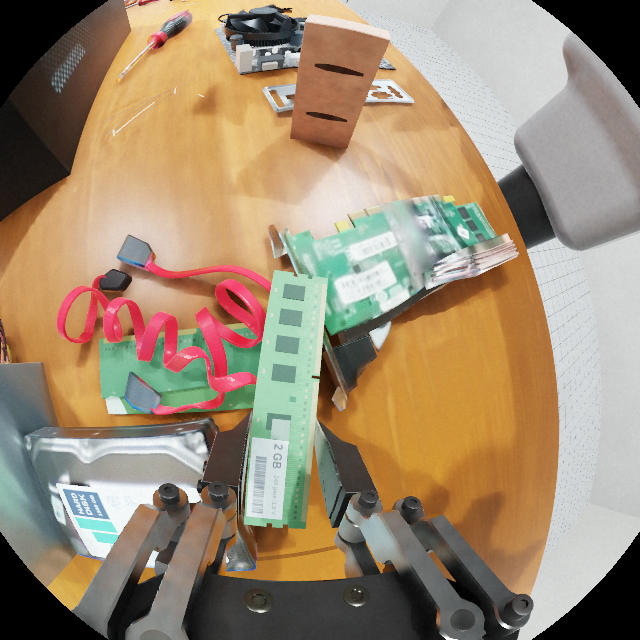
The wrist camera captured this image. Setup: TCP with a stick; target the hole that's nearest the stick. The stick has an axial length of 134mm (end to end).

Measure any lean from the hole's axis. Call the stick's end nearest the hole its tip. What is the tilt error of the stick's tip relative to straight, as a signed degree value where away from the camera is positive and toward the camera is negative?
+11.6°
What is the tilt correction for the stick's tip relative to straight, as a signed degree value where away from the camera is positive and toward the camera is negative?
-11.6°
